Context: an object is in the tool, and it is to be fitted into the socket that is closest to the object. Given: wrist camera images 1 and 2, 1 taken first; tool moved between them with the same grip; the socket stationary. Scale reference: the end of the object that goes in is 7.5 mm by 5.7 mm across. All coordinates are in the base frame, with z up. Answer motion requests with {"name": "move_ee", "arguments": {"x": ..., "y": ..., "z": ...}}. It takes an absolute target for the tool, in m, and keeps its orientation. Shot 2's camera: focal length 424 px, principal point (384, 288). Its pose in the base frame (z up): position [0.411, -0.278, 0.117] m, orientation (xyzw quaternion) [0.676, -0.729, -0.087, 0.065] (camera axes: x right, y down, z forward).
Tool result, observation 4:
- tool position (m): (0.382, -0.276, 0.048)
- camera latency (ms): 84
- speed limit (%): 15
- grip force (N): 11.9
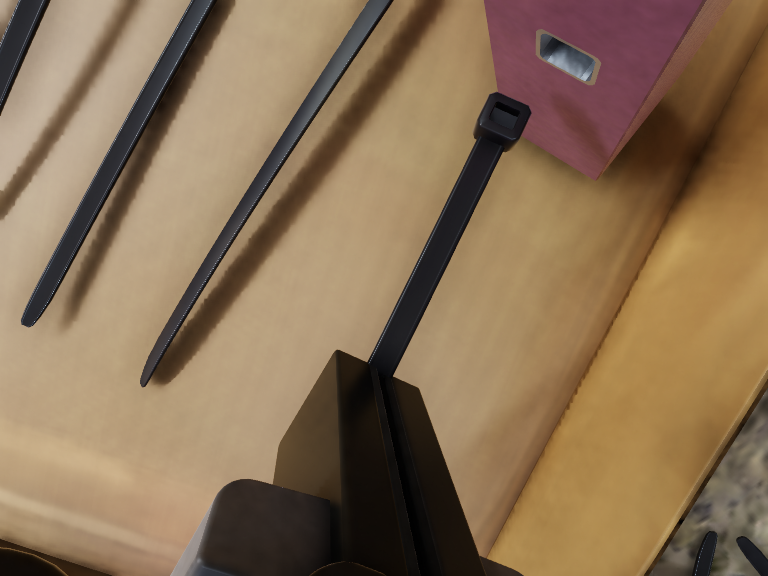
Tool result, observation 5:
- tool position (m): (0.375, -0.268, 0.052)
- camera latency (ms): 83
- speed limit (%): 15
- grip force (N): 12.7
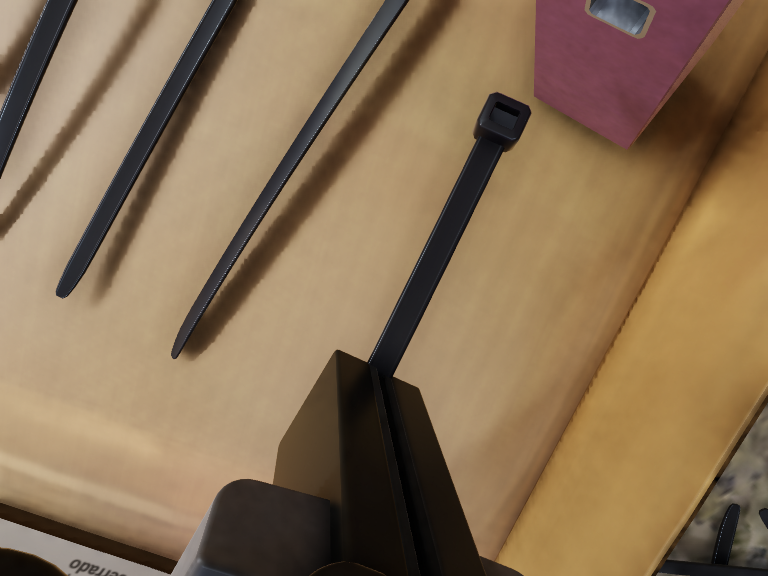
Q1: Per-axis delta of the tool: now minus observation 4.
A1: (-0.007, 0.008, 0.004)
